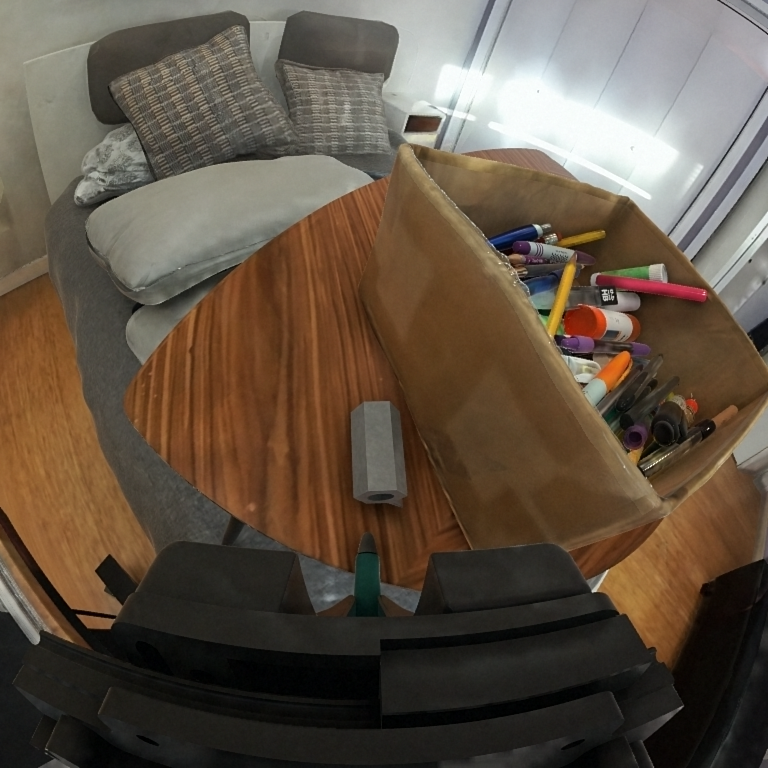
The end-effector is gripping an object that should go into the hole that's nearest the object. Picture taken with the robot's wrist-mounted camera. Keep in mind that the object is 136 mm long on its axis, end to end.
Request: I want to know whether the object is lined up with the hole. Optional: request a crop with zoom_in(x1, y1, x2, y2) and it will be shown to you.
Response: zoom_in(280, 460, 460, 640)
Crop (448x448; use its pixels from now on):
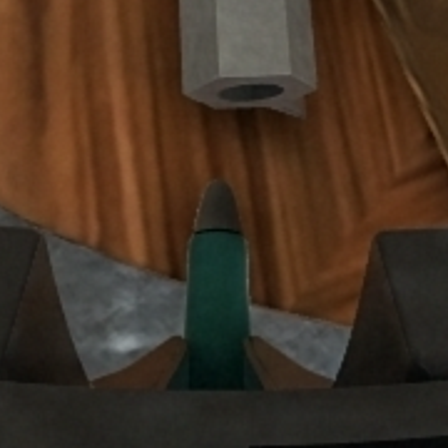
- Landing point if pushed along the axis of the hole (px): x=214, y=98

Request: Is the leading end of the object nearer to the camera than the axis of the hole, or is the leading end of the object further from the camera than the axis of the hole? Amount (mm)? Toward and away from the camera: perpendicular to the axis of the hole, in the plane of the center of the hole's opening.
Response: 2.6 mm further

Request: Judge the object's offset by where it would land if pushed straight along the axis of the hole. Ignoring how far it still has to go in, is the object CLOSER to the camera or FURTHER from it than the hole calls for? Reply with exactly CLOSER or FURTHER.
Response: FURTHER

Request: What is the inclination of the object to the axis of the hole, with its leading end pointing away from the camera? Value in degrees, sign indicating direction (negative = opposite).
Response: +10.1

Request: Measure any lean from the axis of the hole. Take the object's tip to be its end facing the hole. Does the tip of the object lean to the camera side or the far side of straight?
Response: It leans to the far side, by 10.1°.

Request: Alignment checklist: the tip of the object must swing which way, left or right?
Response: left

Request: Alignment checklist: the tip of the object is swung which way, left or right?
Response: right
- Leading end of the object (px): x=218, y=182
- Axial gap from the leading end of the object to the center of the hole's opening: 15.4 mm
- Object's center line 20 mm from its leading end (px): x=217, y=291
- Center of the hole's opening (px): x=250, y=92
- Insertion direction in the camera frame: [-0.07, -0.84, 0.53]
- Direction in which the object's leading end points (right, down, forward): [-0.01, -0.74, 0.68]
